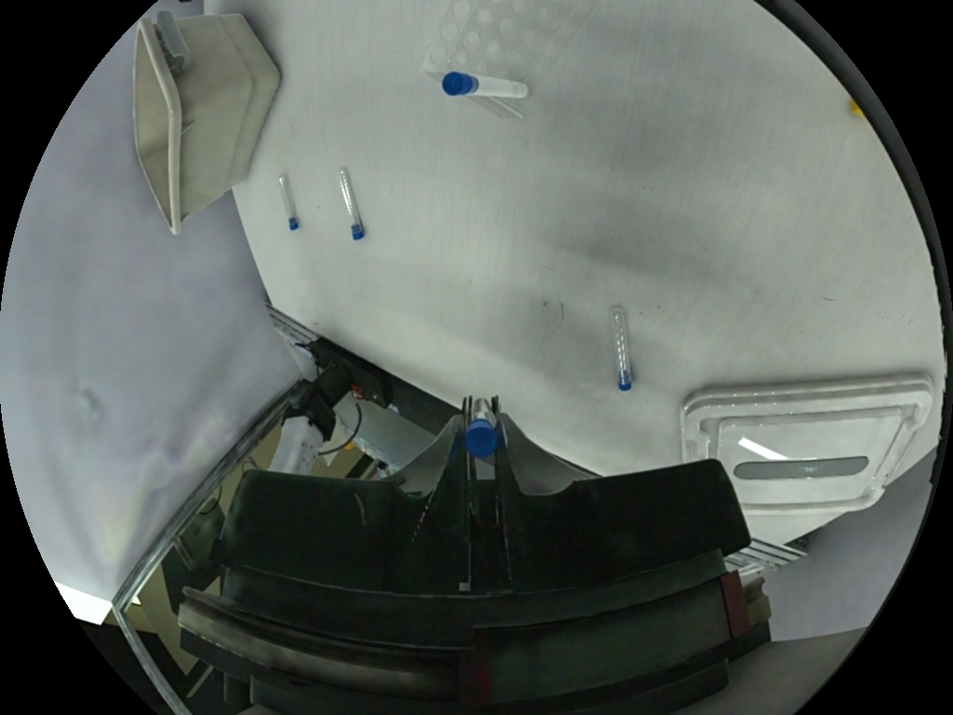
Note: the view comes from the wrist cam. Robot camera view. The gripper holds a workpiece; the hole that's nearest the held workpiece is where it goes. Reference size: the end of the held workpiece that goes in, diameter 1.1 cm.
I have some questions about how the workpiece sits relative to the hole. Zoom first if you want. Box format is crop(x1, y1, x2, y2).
crop(420, 370, 520, 470)
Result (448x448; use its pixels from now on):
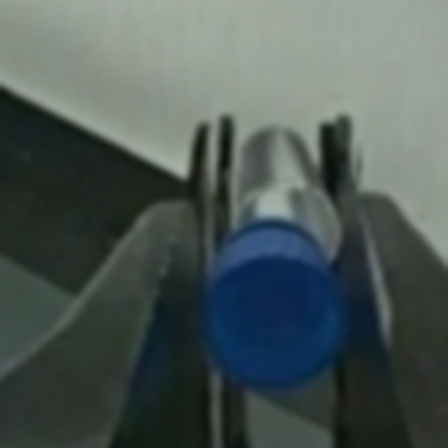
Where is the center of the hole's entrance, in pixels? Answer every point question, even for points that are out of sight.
[286, 232]
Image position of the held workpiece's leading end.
[270, 265]
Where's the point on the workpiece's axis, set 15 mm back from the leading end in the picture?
[273, 317]
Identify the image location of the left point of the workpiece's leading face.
[214, 265]
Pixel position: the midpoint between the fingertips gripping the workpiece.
[270, 182]
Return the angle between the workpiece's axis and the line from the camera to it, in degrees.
18°
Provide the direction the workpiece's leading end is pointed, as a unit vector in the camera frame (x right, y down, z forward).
[-0.01, -0.10, 0.99]
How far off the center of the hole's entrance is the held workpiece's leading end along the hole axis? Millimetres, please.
Unclear when looking along the axis: roughly 19 to 37 mm. A look from the side would settle it.
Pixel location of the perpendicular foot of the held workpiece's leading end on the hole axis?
[291, 267]
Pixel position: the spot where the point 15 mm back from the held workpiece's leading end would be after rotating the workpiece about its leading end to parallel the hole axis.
[273, 296]
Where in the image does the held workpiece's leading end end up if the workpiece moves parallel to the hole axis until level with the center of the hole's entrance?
[267, 230]
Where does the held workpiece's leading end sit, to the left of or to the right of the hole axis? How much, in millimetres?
Left, 2.1 mm
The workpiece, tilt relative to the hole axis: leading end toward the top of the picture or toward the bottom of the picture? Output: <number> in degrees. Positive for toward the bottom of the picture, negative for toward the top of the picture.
-8
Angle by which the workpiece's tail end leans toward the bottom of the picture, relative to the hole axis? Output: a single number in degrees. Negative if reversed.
+8
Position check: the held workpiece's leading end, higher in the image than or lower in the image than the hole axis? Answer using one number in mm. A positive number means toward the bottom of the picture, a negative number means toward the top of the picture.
-0.3
